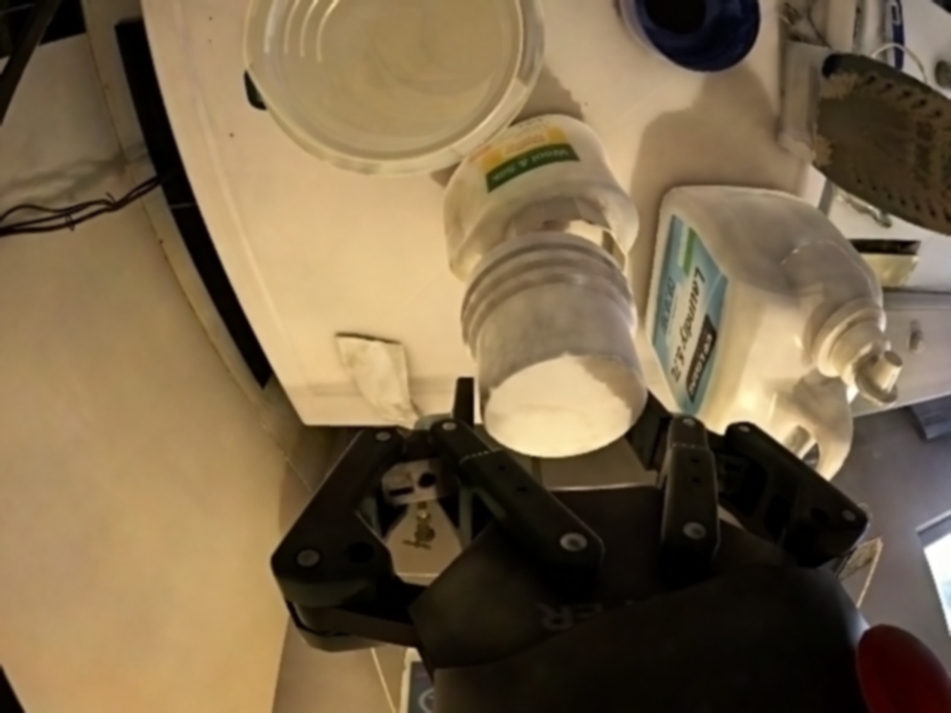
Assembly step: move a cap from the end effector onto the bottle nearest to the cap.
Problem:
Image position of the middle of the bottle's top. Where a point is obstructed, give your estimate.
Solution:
[566, 275]
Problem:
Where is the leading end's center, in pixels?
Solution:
[545, 302]
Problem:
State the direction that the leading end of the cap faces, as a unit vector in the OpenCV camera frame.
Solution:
[0.01, -0.70, 0.72]
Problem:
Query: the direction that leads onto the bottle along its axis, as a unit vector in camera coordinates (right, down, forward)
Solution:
[0.02, -0.69, 0.72]
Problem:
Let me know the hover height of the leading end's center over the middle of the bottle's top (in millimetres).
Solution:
26.2 mm
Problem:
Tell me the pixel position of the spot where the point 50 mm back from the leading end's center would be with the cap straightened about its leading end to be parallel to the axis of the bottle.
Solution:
[560, 385]
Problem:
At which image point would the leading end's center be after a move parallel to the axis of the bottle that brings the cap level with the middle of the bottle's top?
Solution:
[539, 271]
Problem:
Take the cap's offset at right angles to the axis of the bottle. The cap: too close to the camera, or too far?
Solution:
Too close
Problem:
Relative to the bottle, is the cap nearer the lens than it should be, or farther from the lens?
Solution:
Nearer
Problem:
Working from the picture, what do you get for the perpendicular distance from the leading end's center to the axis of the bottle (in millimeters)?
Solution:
14.1 mm
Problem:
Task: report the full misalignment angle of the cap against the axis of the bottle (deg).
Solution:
0 degrees
